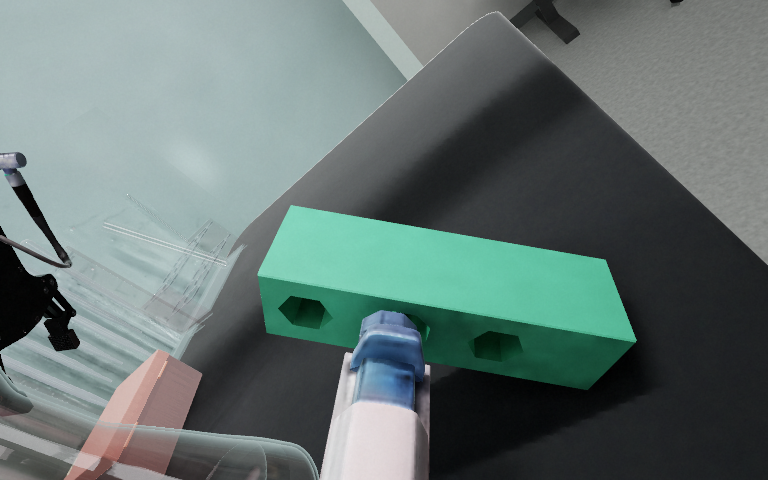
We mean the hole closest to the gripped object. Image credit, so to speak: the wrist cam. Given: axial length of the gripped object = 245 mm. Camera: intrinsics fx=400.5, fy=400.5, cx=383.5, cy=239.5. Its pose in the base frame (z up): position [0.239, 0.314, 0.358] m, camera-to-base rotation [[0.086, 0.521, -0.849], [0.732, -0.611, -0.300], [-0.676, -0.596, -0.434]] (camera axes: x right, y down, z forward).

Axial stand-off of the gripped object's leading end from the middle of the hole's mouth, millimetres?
4.7 mm
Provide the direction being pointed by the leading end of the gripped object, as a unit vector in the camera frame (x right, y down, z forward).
[0.09, -0.59, 0.80]
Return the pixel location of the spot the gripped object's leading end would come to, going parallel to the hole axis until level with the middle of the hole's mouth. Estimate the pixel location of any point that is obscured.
[390, 317]
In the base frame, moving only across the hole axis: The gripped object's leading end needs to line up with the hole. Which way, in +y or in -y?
-y
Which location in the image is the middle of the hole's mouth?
[400, 330]
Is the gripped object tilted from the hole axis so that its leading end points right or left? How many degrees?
2 degrees left
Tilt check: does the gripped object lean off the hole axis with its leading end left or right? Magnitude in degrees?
2 degrees left
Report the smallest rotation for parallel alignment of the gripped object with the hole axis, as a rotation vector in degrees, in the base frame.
[1, 3, -6]
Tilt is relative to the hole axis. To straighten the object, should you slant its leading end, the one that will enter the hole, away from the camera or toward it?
toward
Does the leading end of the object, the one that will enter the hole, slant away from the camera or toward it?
away
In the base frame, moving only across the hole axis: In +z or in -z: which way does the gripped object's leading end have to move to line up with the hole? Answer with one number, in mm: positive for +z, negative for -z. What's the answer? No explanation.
-7.1
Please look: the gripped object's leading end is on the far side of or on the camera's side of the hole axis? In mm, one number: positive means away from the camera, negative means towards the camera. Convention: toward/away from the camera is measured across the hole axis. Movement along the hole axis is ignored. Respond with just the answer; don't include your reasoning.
-6.4
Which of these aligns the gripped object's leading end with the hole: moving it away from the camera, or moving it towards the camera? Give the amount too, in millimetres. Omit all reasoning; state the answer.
6.4 mm away
